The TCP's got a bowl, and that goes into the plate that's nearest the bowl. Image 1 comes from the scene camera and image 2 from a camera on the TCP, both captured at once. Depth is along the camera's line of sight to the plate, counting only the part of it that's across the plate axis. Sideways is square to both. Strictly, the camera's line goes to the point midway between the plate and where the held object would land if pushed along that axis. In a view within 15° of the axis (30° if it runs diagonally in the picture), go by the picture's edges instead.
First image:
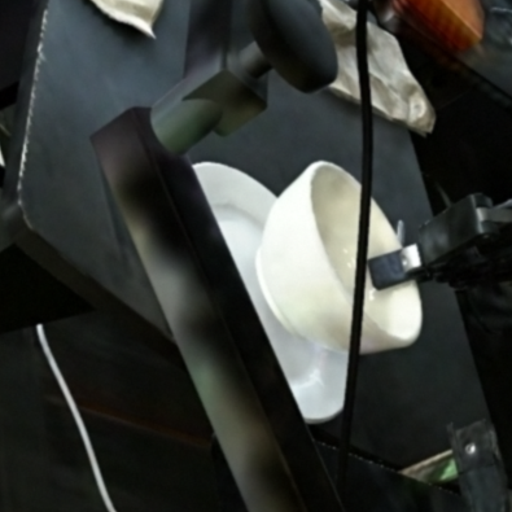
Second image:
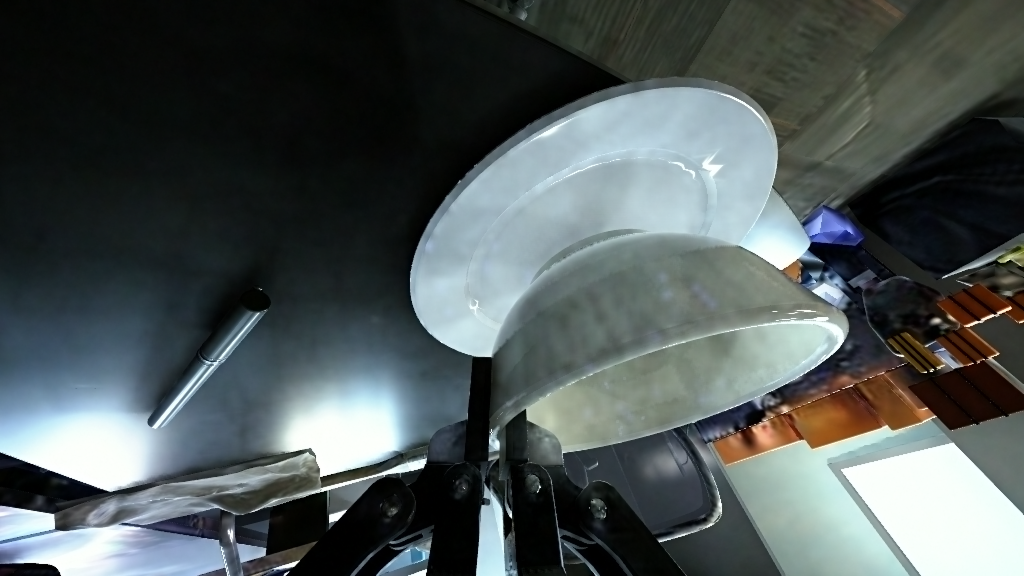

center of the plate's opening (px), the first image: (267, 288)
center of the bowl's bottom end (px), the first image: (287, 293)
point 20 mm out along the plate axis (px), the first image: (290, 275)
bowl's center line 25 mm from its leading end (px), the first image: (318, 276)
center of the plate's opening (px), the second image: (594, 274)
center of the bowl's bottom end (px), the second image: (597, 281)
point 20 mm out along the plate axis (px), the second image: (610, 304)
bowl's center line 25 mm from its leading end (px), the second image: (616, 324)
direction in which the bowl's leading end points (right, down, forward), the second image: [-0.19, -0.79, 0.58]
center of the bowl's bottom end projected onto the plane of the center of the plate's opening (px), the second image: (589, 266)
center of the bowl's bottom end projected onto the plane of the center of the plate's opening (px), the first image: (276, 299)
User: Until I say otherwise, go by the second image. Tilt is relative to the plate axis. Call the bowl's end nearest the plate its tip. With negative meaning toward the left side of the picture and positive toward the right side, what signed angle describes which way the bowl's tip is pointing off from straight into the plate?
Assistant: +4°
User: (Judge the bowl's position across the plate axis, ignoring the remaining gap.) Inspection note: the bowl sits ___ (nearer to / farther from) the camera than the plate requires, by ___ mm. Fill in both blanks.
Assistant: Nearer to, 9.6 mm
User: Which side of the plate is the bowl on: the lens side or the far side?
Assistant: the lens side
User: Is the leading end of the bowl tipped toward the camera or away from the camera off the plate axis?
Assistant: away
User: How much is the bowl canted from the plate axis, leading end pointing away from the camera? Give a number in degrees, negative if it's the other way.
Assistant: 3
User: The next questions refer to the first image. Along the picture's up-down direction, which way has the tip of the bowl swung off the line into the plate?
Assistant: Upward
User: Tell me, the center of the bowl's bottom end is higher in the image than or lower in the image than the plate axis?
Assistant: lower
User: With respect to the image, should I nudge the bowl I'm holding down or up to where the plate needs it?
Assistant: up
